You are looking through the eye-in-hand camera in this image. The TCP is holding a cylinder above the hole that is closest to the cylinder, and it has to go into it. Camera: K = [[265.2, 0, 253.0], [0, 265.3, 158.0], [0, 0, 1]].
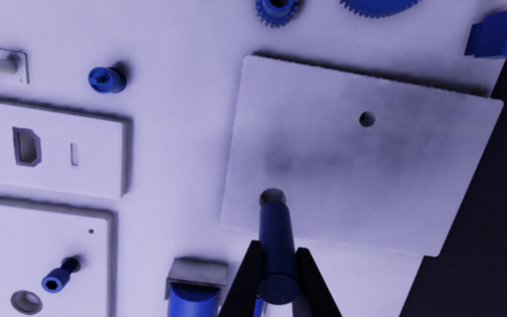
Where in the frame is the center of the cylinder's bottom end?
(274, 213)
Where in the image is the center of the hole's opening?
(272, 200)
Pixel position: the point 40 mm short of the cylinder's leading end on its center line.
(277, 270)
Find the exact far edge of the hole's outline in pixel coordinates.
(275, 212)
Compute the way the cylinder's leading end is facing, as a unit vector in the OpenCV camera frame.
[0.04, -0.37, 0.93]
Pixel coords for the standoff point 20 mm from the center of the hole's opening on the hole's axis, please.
(276, 216)
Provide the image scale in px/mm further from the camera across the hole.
1.5
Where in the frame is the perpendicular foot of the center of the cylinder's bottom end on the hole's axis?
(276, 219)
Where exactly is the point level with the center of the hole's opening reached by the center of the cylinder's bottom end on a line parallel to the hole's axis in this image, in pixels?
(271, 195)
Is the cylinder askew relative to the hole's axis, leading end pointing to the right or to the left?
right
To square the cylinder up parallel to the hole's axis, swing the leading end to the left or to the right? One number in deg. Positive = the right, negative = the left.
-4
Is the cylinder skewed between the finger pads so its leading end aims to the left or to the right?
right
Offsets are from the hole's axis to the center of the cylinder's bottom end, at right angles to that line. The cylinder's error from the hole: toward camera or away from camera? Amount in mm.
Toward camera, 4 mm.
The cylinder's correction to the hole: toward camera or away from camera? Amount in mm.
Away from camera, 4 mm.
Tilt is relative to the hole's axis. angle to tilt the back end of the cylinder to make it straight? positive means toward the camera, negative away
+4°
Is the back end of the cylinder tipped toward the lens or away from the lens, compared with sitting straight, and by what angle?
Away from the lens, 4°
